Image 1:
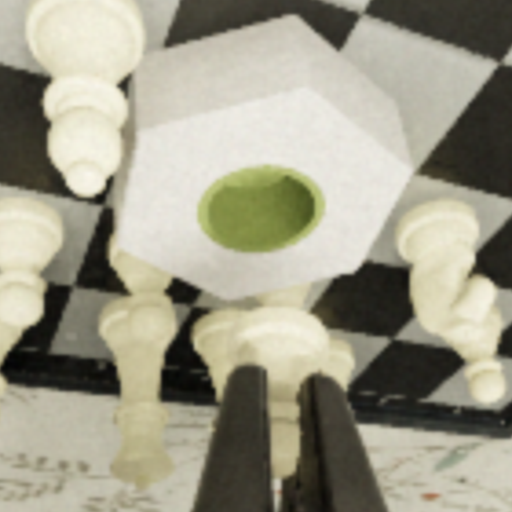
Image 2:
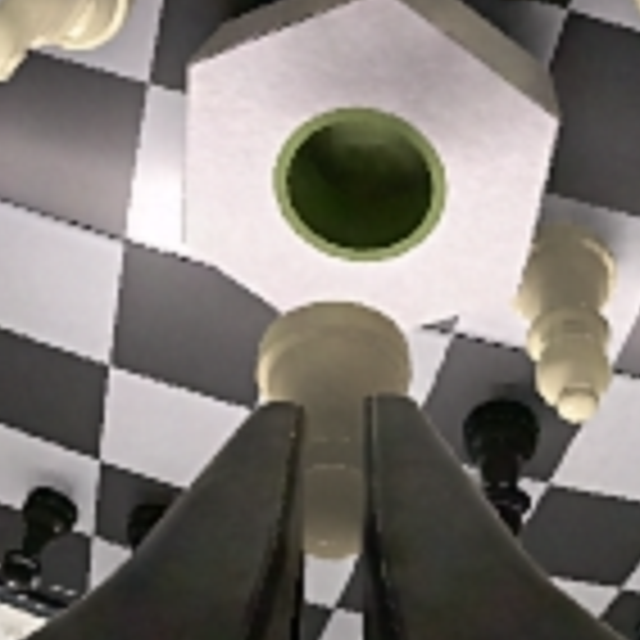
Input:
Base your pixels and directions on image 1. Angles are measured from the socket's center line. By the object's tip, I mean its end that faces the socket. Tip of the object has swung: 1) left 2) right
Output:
2
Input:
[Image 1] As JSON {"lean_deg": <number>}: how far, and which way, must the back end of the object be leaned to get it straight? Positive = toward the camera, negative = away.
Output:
{"lean_deg": -8}
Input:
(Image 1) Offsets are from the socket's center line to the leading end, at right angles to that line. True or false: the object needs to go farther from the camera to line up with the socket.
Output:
True
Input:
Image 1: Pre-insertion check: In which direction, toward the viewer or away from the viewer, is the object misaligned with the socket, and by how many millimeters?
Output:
Toward the viewer, 4.2 mm
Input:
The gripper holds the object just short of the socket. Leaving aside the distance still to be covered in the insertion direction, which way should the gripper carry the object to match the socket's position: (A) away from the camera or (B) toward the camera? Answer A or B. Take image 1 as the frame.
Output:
A
